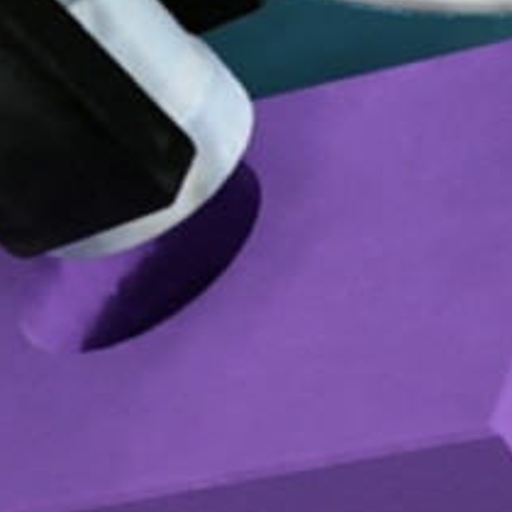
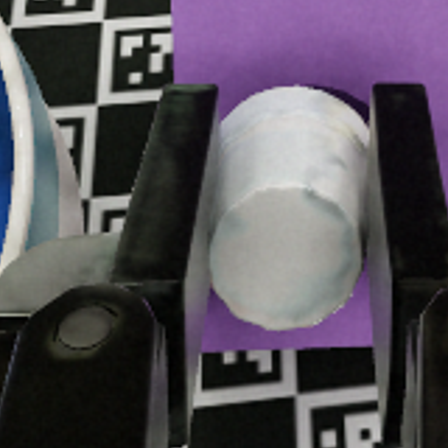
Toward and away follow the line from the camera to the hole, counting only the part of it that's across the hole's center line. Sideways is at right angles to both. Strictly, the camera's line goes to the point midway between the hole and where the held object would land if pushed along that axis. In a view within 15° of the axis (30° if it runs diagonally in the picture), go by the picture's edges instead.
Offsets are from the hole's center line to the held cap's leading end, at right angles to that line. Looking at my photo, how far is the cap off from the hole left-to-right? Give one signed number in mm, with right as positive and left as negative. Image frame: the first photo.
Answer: +5 mm
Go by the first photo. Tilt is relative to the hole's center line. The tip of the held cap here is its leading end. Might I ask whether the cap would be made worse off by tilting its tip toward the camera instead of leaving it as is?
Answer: No
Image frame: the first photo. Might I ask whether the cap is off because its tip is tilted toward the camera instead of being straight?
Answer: No
